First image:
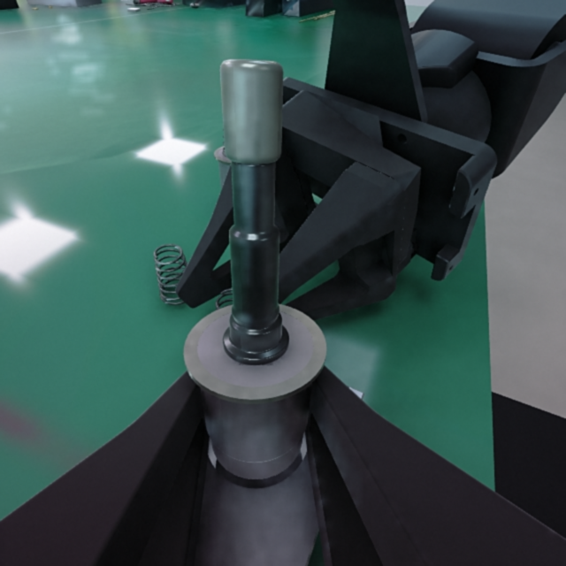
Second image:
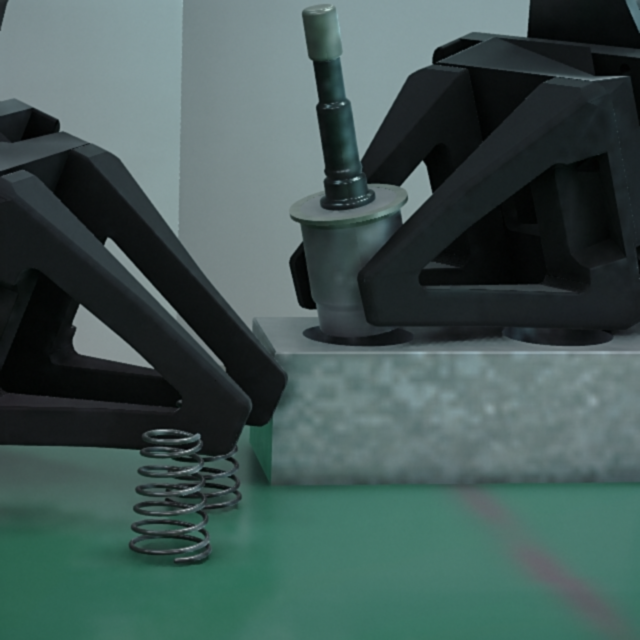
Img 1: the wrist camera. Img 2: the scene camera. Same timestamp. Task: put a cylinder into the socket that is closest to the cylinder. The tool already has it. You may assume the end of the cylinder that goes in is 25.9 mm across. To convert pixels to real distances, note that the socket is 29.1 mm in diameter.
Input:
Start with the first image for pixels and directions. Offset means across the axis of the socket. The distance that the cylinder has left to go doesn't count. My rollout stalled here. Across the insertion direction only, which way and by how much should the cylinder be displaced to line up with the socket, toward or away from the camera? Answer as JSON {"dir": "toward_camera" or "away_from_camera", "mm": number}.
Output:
{"dir": "away_from_camera", "mm": 2.4}
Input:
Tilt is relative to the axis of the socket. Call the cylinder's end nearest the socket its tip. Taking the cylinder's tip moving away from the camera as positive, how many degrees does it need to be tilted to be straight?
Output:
13°
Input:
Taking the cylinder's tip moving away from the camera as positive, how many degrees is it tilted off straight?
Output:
-13°
